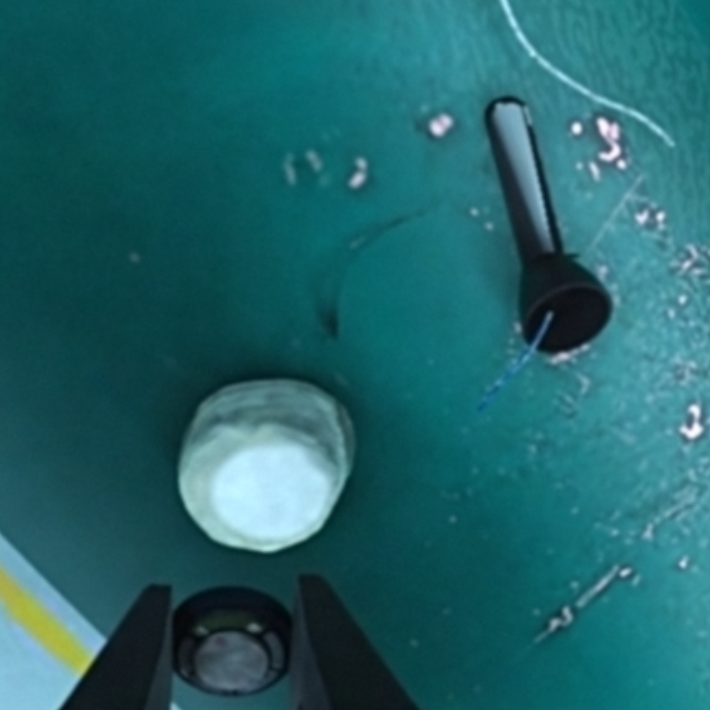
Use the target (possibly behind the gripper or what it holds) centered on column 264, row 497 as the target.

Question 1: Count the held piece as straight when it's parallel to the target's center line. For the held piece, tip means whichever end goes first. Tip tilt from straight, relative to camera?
3.1° away from the camera.
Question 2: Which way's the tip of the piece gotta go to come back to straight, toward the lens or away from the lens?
Toward
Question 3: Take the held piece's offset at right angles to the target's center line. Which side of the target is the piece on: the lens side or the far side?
the lens side
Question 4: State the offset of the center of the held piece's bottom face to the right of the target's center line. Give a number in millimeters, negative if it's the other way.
-4.6
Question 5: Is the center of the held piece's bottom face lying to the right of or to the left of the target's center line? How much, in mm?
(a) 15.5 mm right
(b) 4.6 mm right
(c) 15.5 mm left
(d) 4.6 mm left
d
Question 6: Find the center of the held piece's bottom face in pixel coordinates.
(231, 635)
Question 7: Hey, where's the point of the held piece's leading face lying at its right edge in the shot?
(297, 634)
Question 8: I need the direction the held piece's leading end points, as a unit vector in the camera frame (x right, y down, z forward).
[0.02, -0.42, 0.91]
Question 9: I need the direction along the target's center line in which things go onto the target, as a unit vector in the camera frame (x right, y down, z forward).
[0.01, -0.47, 0.88]
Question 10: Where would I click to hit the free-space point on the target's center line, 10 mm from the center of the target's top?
(266, 541)
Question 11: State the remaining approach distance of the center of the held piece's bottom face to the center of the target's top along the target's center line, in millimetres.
30.1 mm
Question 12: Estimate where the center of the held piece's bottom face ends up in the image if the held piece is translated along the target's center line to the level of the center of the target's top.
(232, 488)
